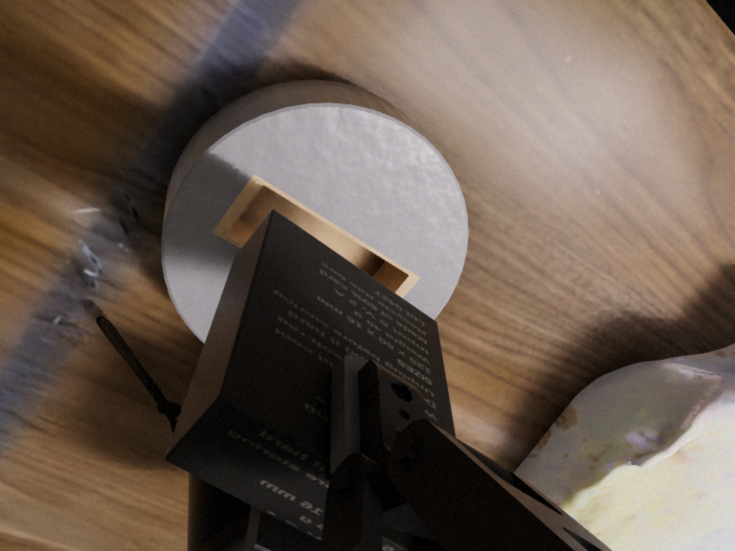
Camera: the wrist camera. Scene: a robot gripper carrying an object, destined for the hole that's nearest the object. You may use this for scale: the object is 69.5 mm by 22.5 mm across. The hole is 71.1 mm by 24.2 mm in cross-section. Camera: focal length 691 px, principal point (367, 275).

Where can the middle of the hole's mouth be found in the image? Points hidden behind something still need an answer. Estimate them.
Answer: (321, 256)

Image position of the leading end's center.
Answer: (338, 290)

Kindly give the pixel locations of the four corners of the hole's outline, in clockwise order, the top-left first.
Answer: (262, 184), (409, 275), (372, 318), (225, 235)

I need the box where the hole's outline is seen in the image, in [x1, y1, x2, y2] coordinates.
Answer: [225, 184, 409, 318]

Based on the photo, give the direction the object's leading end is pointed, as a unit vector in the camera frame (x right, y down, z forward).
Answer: [0.00, -0.50, 0.87]

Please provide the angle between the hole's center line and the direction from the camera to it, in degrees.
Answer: 29°

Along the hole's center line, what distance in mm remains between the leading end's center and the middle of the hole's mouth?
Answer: 36 mm

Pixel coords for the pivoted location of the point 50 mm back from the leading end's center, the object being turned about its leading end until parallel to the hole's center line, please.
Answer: (369, 381)

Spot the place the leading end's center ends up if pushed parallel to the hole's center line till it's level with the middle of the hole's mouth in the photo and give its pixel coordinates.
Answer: (322, 242)

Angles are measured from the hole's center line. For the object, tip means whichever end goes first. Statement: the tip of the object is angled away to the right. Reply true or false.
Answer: true

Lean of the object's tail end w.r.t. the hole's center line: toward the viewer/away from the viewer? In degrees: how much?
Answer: toward, 3°

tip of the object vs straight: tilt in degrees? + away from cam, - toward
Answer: +3°

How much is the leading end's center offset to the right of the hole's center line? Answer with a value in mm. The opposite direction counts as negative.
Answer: +2

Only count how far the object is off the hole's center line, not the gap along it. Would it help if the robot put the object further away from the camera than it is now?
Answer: Yes

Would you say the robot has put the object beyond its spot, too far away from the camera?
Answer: No

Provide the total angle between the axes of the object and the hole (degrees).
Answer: 12°
